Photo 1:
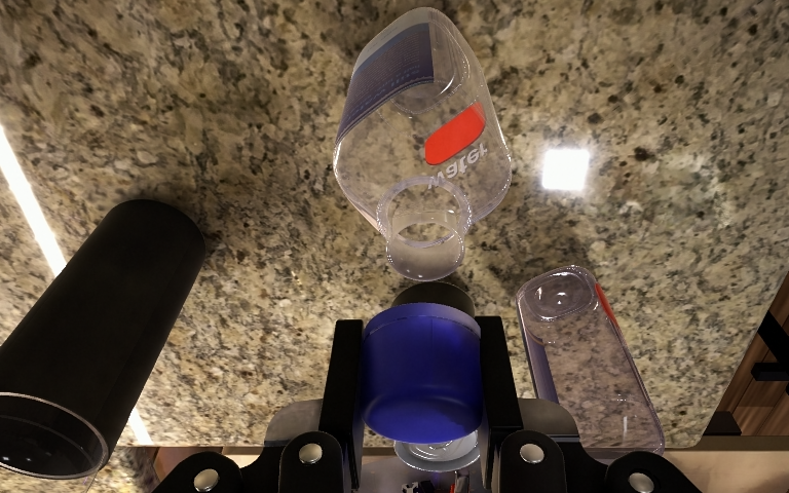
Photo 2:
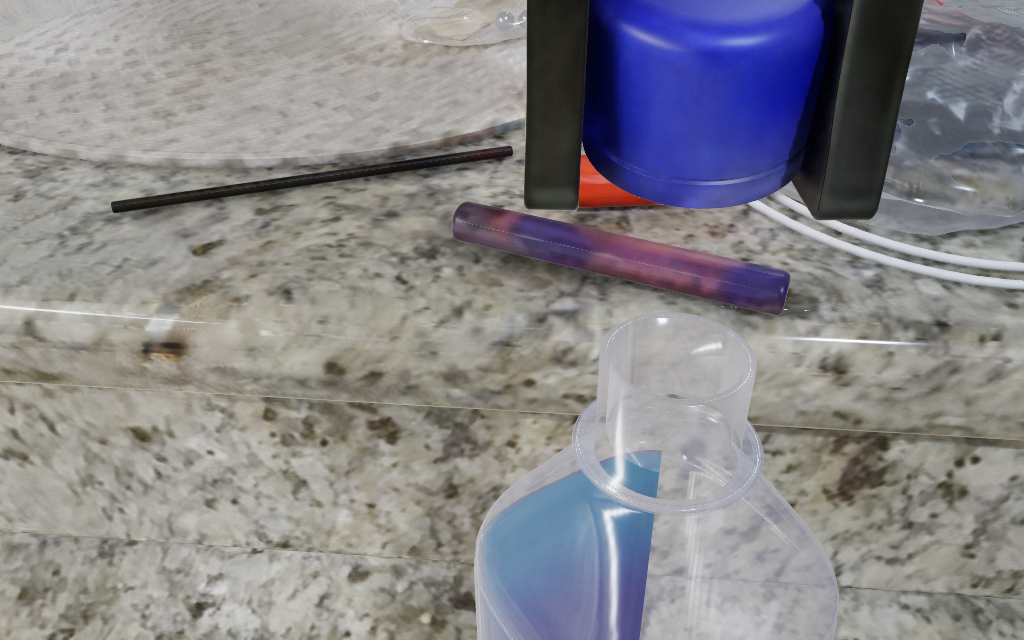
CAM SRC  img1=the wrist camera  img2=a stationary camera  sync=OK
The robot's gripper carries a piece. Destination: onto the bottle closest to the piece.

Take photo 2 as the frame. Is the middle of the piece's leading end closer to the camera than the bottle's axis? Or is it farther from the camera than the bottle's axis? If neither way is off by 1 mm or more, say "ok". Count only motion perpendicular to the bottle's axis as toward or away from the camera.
ok
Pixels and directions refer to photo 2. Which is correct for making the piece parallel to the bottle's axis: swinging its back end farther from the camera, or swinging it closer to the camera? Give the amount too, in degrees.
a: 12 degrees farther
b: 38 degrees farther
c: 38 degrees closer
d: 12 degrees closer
a
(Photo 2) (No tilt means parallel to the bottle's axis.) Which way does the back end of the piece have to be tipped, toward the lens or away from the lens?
Away from the lens
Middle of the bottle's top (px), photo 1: [425, 250]
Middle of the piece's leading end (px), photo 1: [422, 336]
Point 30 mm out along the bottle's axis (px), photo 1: [428, 317]
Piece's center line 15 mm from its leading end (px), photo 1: [422, 389]
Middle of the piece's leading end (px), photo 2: [692, 139]
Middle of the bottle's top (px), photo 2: [677, 355]
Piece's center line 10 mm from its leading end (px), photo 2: [700, 75]
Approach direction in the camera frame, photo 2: [0.01, 0.81, 0.58]
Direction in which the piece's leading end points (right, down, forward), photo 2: [0.04, 0.68, 0.73]
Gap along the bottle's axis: 38 mm
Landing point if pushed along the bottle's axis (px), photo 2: [666, 353]
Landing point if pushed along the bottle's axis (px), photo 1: [419, 249]
